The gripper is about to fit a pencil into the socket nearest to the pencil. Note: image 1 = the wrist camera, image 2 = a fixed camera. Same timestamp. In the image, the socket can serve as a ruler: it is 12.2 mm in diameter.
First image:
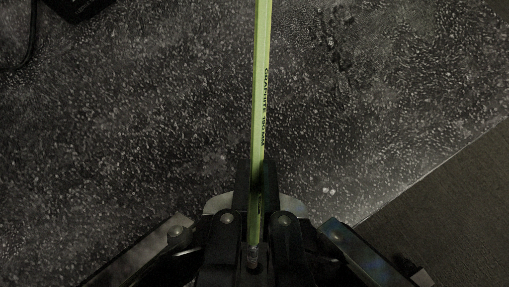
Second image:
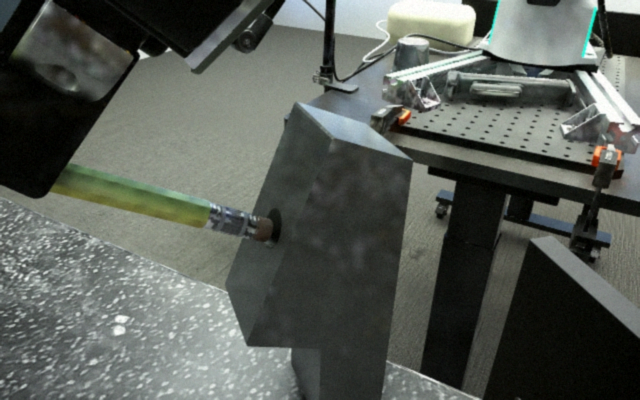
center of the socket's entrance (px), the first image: (254, 267)
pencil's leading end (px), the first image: (252, 265)
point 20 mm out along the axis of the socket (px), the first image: (256, 241)
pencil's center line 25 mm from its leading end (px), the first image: (253, 234)
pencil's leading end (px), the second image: (267, 231)
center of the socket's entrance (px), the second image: (272, 228)
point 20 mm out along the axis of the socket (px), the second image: (206, 217)
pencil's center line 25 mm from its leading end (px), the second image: (185, 209)
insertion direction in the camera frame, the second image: [0.85, 0.18, 0.50]
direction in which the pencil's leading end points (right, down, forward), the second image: [0.81, 0.26, 0.53]
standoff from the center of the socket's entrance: 1.9 mm
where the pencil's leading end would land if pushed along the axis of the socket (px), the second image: (273, 231)
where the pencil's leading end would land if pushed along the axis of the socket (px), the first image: (251, 267)
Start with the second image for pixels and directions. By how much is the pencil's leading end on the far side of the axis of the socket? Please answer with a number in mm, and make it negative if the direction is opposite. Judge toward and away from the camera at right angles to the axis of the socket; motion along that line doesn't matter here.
-1.5
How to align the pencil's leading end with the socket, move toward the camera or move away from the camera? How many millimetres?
1.5 mm away
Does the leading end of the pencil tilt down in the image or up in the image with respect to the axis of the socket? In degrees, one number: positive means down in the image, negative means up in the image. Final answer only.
5
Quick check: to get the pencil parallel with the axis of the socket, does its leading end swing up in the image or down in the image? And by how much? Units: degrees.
5° up
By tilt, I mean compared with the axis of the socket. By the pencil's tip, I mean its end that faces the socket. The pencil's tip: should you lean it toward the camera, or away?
toward
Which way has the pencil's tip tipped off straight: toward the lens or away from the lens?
Away from the lens, by 3°.
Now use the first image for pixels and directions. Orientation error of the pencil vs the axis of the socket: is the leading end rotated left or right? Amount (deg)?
0°
